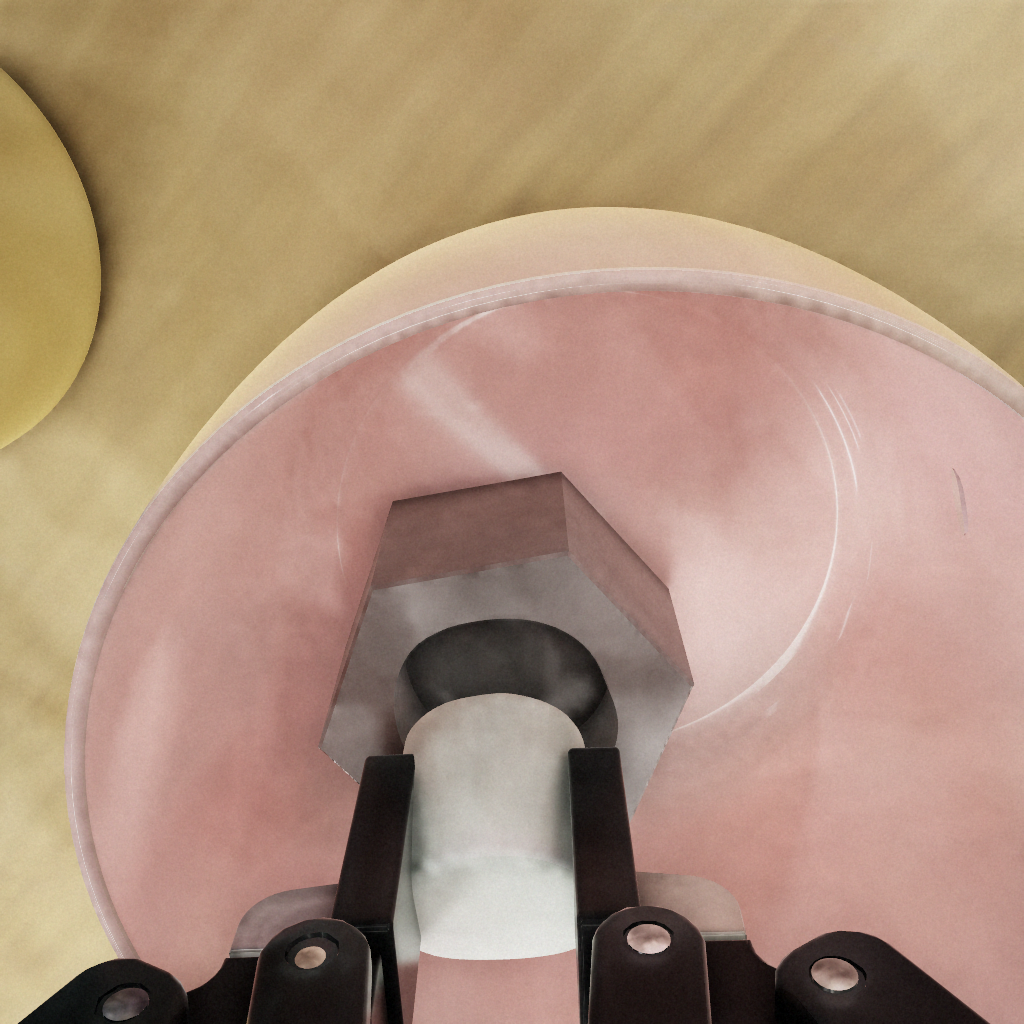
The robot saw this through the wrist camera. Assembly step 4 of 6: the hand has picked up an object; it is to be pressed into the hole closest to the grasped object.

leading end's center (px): (497, 745)
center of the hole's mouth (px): (503, 718)
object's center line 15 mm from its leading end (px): (497, 830)
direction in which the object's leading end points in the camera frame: [-0.01, -0.66, 0.75]
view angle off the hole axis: 33 degrees
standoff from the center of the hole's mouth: 4 mm
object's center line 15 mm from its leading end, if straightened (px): (495, 806)

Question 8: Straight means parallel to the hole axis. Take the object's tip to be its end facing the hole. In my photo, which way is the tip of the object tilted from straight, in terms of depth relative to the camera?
Toward the camera

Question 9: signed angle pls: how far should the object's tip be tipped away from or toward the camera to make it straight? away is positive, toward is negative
+19°

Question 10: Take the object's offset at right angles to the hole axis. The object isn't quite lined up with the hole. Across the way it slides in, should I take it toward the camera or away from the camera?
toward

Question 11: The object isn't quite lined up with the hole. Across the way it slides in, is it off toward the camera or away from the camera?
away

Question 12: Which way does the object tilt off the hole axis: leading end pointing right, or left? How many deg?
1 degree left

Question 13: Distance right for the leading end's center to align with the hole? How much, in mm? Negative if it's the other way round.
1

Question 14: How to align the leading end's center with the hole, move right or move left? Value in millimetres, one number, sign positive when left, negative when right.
-1
